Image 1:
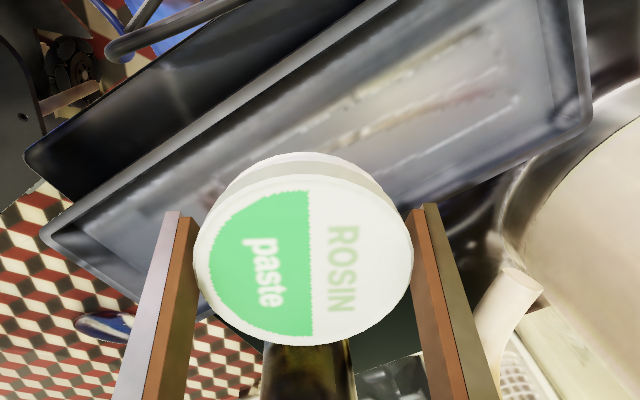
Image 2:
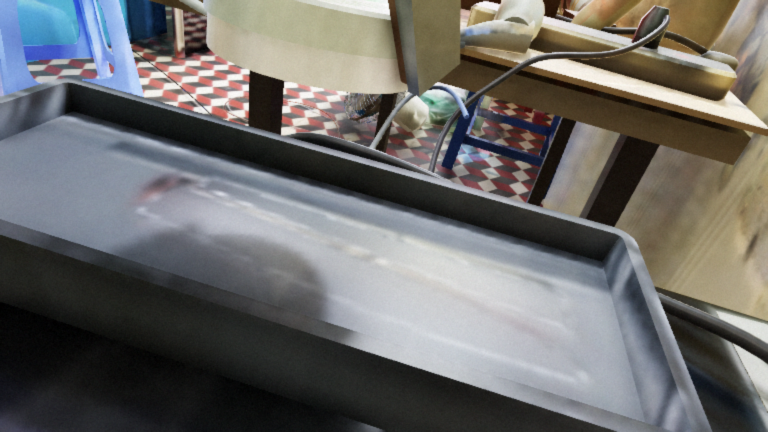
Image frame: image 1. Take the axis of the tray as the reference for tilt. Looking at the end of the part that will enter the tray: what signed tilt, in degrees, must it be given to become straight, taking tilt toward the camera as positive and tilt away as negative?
4.6°
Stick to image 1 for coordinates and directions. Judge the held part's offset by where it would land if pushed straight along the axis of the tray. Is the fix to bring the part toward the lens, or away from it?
Away from the lens, 7.2 mm.
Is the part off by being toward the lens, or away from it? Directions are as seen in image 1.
Toward the lens, 7.2 mm.
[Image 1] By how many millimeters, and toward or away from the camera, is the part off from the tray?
7.2 mm toward the camera.
